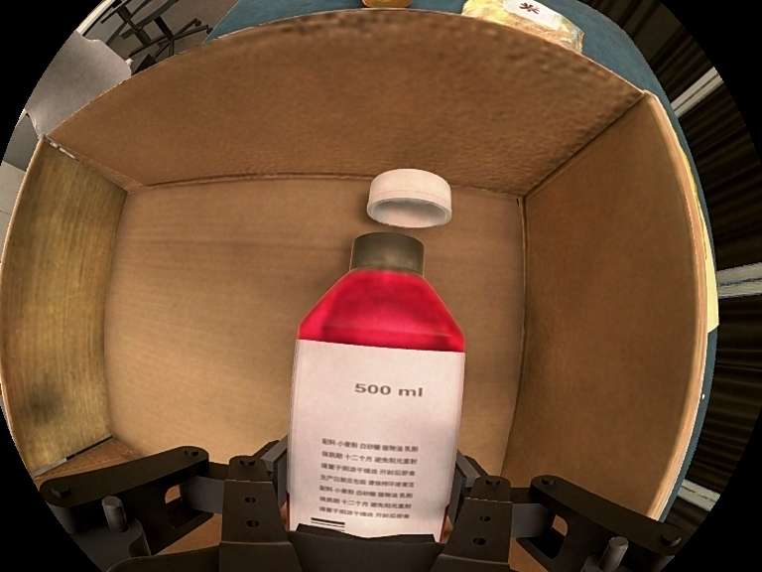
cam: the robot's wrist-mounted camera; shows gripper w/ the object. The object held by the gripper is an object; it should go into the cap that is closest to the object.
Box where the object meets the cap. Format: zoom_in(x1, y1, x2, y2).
zoom_in(190, 110, 630, 550)
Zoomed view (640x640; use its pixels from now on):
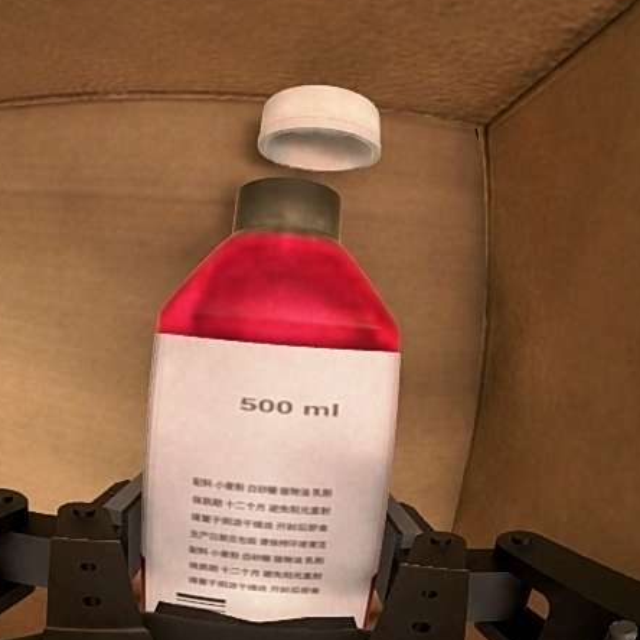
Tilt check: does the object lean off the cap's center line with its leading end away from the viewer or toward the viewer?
Away
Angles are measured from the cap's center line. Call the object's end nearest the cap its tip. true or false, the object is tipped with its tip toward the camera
false
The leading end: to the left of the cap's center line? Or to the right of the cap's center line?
Left
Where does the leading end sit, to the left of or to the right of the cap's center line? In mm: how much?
Left, 8.8 mm
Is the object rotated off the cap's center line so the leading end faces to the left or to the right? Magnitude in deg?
Left, 1°
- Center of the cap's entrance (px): [319, 152]
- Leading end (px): [289, 200]
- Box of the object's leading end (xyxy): [237, 177, 341, 219]
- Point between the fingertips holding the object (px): [262, 514]
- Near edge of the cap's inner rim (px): [322, 130]
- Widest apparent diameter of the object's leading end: 105 px
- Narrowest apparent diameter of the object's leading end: 42 px
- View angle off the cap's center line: 69°
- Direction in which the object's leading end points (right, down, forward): [0.08, -0.96, 0.27]
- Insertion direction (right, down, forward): [0.09, -0.99, 0.10]
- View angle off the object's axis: 67°
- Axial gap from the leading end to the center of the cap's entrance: 17.4 mm
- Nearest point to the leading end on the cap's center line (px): [315, 202]
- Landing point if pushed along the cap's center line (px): [293, 152]
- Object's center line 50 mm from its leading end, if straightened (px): [275, 352]
